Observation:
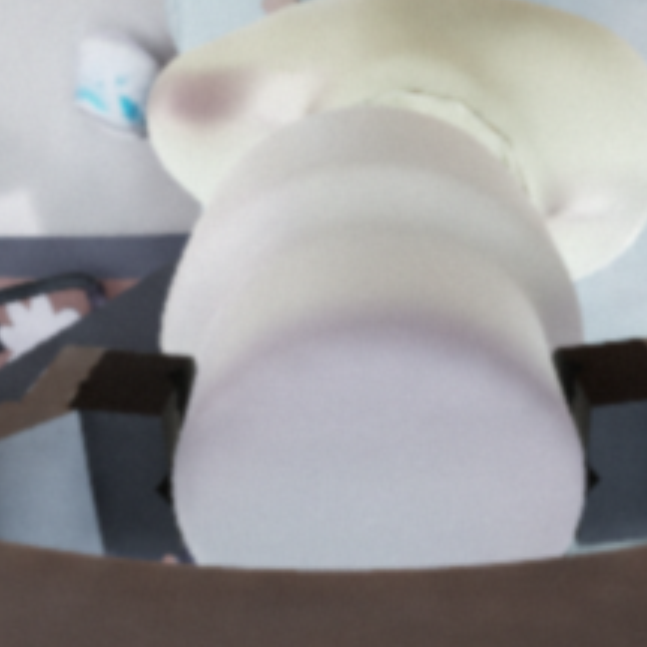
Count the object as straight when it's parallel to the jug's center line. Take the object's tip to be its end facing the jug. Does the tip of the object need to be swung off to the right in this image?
Yes.
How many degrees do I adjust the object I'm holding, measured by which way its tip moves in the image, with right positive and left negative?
13°
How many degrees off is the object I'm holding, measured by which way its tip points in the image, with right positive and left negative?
-13°
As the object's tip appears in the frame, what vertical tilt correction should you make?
Tip tilted down
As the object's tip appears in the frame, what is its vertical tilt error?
Tip tilted up
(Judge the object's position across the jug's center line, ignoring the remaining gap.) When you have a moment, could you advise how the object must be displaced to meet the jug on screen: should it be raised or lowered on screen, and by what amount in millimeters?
Raised, 1.0 mm
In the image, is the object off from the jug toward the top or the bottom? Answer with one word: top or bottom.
bottom
